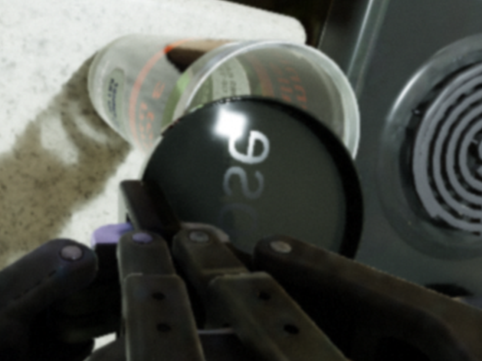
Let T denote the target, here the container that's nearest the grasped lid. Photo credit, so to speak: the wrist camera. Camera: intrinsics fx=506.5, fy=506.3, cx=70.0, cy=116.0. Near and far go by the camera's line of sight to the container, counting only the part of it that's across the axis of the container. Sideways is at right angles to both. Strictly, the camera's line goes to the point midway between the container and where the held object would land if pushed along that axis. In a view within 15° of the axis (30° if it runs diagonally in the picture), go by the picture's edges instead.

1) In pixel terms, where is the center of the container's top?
(270, 140)
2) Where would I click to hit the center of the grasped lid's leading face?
(243, 207)
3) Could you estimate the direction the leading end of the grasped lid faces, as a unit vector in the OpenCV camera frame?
[-0.05, 0.02, 1.00]
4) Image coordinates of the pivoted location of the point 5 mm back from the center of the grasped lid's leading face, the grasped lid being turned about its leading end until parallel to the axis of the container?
(250, 213)
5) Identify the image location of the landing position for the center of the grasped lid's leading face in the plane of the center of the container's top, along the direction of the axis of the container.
(217, 188)
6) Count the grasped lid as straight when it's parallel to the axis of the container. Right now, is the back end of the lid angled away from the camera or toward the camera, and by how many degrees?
Toward the camera, 10 degrees
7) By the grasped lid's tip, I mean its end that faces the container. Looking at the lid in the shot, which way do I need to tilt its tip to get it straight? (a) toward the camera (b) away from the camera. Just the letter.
a
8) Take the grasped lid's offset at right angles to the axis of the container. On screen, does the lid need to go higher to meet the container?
Yes
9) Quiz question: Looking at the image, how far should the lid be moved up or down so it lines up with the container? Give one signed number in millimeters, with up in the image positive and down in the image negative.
+26 mm
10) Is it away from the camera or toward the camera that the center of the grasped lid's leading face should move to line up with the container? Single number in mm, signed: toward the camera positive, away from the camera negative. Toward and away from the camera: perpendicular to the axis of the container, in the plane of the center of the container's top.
-8
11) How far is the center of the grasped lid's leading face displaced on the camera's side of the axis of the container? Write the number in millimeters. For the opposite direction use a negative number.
8
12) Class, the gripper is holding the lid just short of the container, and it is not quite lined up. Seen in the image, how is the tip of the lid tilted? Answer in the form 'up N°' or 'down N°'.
down 8°
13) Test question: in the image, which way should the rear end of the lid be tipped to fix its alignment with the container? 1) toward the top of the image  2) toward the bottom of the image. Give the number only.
2
